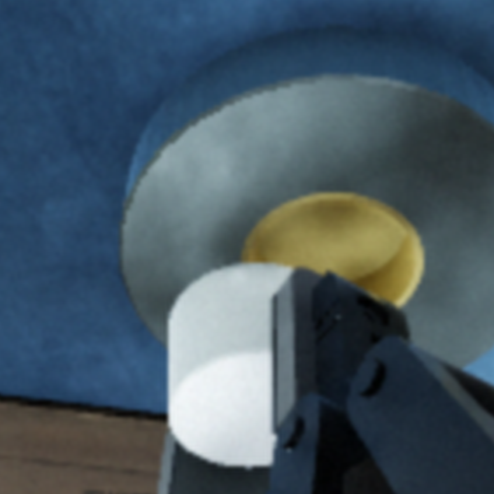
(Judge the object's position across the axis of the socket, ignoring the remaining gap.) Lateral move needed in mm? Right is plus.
16.6 mm
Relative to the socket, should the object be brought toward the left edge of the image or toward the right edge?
It should be brought toward the right edge.
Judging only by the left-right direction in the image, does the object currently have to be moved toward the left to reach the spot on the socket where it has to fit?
No
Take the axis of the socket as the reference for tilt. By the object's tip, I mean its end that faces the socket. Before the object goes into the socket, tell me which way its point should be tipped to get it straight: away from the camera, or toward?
Away
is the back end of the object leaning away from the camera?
yes
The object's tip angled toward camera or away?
toward
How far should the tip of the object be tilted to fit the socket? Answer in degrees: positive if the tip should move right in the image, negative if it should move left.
+7.2°
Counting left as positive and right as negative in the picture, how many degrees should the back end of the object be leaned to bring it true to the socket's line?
7.2°
